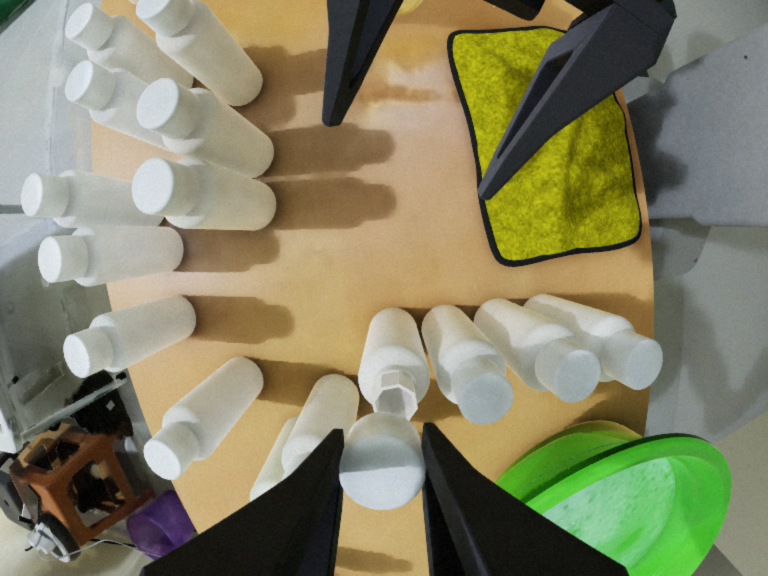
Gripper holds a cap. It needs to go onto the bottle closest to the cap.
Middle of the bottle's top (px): (394, 405)
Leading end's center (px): (383, 445)
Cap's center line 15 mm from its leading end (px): (382, 464)
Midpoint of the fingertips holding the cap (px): (383, 440)
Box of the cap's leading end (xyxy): [345, 411, 420, 478]
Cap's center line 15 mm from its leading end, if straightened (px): (382, 471)
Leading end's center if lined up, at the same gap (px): (395, 450)
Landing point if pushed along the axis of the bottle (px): (384, 401)
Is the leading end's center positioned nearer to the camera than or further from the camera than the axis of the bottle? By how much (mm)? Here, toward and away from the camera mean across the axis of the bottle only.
1.7 mm nearer
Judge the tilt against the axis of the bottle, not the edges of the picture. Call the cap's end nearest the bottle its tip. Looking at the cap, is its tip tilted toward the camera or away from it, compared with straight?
away
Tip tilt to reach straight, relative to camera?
10° toward the camera.
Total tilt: 10 deg
